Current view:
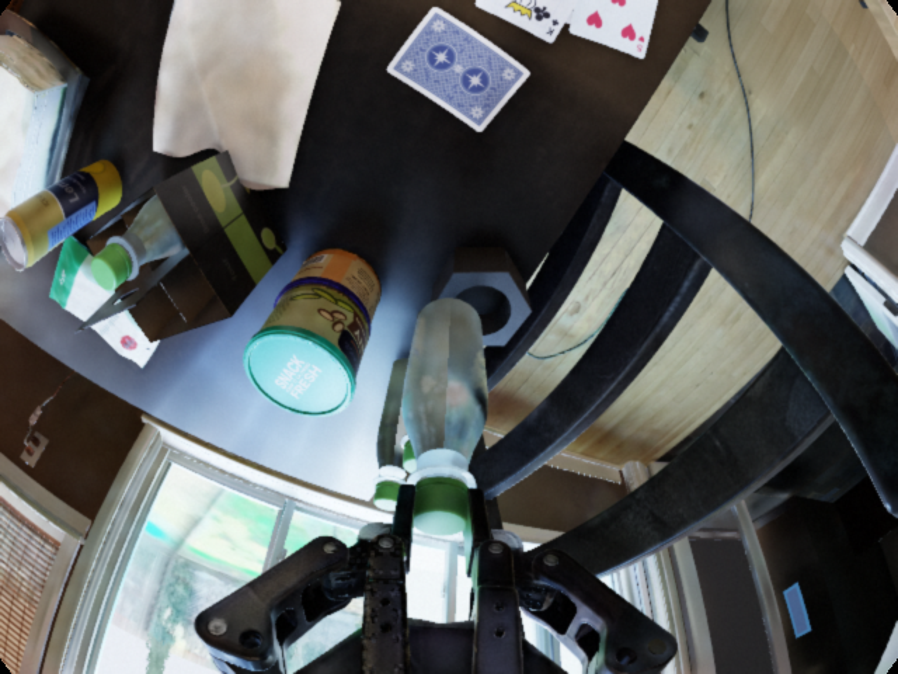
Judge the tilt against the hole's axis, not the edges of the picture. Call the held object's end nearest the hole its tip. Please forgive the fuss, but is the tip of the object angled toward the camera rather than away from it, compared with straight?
No
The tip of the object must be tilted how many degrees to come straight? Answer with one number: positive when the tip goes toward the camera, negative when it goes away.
+6°
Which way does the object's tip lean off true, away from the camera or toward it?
Away
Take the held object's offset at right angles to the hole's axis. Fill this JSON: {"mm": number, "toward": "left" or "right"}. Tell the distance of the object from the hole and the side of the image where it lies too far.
{"mm": 25.3, "toward": "left"}
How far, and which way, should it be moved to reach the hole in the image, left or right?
25.3 mm right
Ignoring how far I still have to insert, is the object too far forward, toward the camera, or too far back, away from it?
It's too far forward.
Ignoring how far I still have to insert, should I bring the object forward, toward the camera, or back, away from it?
I should bring it back.
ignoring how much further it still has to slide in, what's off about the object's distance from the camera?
it's too close
